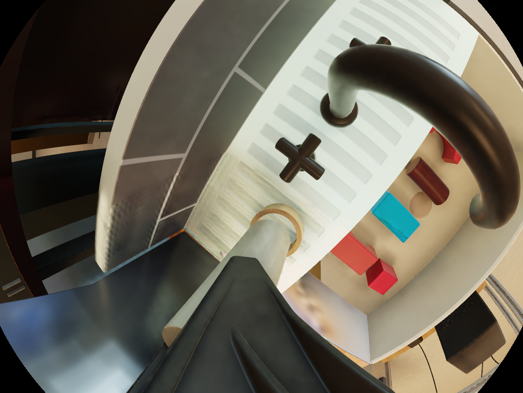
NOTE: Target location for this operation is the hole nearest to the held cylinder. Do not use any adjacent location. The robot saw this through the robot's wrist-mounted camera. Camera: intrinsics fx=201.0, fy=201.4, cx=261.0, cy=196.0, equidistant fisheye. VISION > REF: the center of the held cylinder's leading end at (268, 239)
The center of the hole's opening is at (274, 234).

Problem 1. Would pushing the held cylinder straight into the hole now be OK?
Not yet. Swing the held cylinder's rear end 4° left, pivoting on its leading end. Shift the held cylinder 3.8 mm down in the image. Then slide it straight in.

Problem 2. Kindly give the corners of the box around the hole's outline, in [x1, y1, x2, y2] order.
[254, 213, 296, 254]

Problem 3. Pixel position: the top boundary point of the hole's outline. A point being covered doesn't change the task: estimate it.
(275, 213)

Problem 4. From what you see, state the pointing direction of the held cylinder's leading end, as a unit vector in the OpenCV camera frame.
[0.26, -0.24, 0.93]

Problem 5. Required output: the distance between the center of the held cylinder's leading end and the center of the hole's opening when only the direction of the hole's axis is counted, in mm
17.4 mm

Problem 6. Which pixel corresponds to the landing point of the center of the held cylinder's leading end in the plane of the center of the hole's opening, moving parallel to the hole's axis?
(275, 230)
